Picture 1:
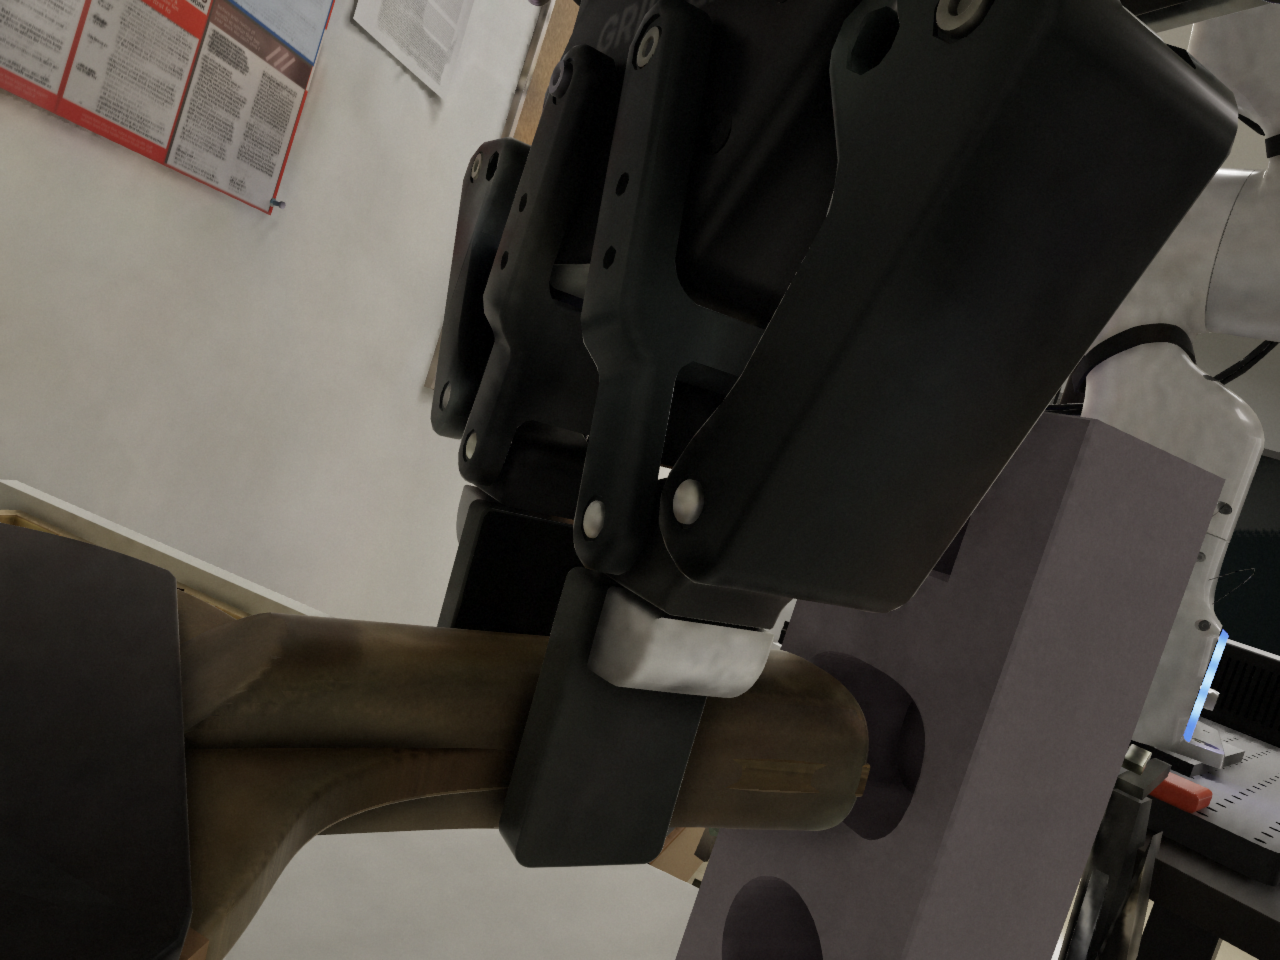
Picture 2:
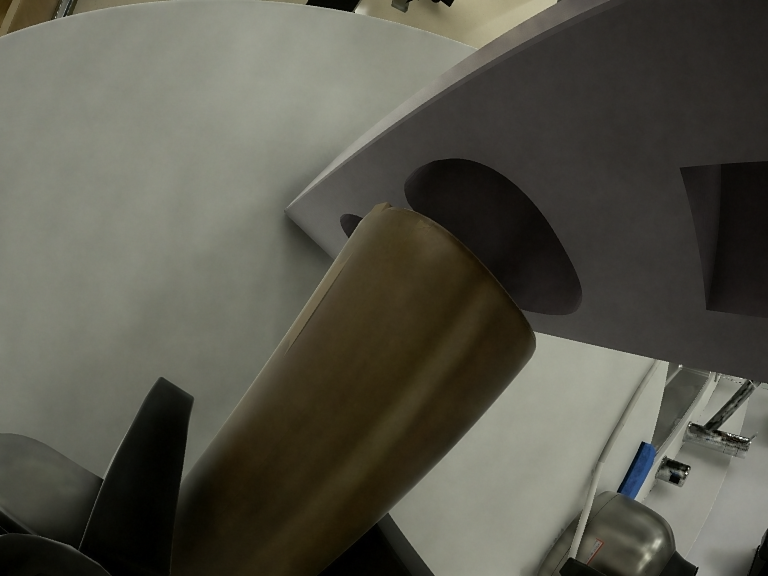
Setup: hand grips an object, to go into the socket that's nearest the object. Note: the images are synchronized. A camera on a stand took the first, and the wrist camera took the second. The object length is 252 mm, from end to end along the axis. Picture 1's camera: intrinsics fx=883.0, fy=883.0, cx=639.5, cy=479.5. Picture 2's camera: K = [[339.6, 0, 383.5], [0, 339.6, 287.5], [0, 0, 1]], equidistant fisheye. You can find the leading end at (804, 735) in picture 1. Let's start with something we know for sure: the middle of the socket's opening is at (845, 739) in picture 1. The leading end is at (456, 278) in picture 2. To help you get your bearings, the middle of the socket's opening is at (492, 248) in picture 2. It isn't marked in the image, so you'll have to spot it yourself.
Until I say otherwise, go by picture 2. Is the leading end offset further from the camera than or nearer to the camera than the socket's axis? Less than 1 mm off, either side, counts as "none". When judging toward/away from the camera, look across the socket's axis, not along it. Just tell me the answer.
none

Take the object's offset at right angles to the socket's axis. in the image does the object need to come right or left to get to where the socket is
right

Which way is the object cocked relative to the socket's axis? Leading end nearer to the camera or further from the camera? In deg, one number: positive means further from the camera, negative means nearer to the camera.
-5

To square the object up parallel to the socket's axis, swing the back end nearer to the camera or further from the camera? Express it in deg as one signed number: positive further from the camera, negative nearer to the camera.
-5

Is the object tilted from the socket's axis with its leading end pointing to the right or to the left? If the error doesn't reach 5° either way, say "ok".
ok

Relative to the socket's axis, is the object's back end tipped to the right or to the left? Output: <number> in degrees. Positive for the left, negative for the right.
2
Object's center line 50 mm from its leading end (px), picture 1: (548, 729)
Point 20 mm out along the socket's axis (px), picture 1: (759, 727)
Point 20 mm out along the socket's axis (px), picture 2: (422, 346)
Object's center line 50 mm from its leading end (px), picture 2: (262, 510)
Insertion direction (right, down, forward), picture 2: [0.61, -0.76, 0.23]
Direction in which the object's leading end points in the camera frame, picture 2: [0.63, -0.77, 0.14]
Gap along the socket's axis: 8.1 mm
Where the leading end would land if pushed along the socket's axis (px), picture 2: (483, 241)
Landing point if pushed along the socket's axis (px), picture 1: (838, 740)

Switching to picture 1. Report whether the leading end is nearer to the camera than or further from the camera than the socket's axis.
Further
